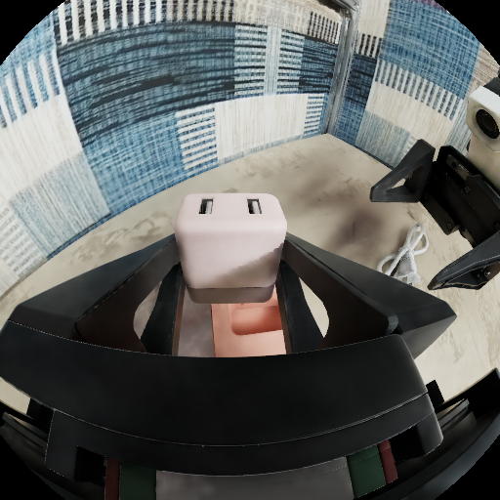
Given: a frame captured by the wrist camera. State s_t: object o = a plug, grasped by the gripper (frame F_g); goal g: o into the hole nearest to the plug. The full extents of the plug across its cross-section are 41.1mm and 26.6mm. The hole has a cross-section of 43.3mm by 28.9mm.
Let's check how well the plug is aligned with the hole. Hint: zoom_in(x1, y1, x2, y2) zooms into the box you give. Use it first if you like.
zoom_in(110, 130, 340, 360)
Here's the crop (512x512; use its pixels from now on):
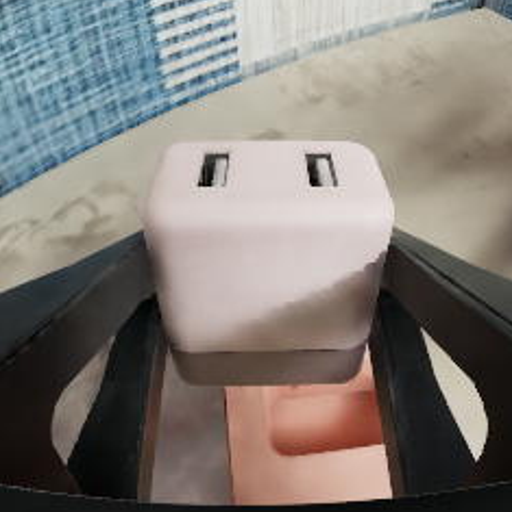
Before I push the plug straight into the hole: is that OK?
Not yet. Swing the plug's upper end 12.1 degrees toward the camera, pivoting on its lower end. Turn it 4.1 degrees counterclockwise, as seen from its upper end. Shift the plug 19.6 mm right and 5.0 mm away from the camera. Then push it straight in.
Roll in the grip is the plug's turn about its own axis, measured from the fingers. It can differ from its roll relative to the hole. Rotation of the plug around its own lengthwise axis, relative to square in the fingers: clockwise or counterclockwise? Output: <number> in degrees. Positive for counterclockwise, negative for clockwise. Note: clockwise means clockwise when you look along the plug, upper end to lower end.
0.6
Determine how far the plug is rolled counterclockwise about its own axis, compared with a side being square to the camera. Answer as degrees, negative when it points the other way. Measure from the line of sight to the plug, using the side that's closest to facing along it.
0.6
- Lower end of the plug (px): (268, 383)
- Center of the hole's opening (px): (337, 405)
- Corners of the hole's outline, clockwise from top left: (261, 370), (395, 355), (415, 438), (271, 458)
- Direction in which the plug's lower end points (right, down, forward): [-0.06, 0.75, 0.65]
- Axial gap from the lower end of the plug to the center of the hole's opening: 23.6 mm
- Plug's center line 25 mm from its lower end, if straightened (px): (265, 337)
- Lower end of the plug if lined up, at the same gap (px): (346, 374)
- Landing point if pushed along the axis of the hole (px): (270, 413)
